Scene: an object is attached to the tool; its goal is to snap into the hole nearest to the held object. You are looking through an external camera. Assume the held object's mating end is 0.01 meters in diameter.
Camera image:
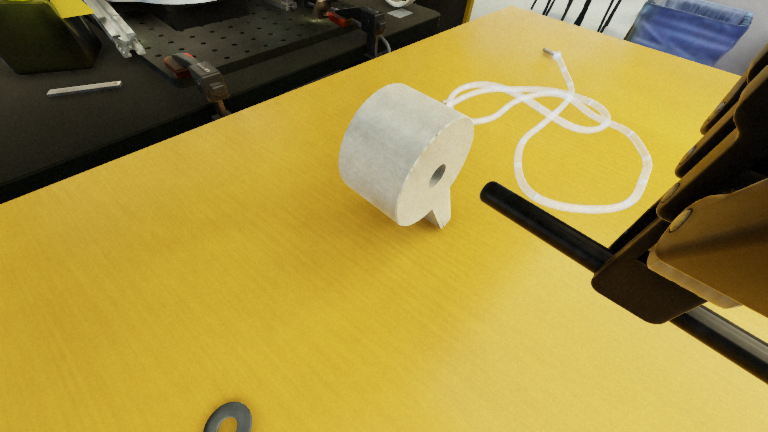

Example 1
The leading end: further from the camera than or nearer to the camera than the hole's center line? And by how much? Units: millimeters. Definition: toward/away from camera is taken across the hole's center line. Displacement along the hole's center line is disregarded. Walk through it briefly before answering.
Leading end at (483, 188), hole at (437, 176)
Gap along the axis ≈ 22.6 mm
Pushed straight in, it lands at (440, 162)
Its miss has a component of 4.4 px nearer to the camera
Scale that way ≈ 0.72 px/mm
Offset = 4.4 / 0.72 = 6.1 mm
So: 6.1 mm nearer

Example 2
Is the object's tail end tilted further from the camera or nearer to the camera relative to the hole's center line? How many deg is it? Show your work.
Leading end at (483, 188)
50 mm back along its center line: (603, 263)
If it were straight, that would be at (604, 261)
The difference has a component of 0.3 px nearer to the camera
At about 0.68 px/mm, that's 0.3 / 0.68 = 0.4 mm
Its tail end leans asin(0.4 / 50) = 0° that way
So: 0°

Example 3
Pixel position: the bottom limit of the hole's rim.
(429, 187)

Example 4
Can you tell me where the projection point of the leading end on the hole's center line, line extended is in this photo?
(477, 201)
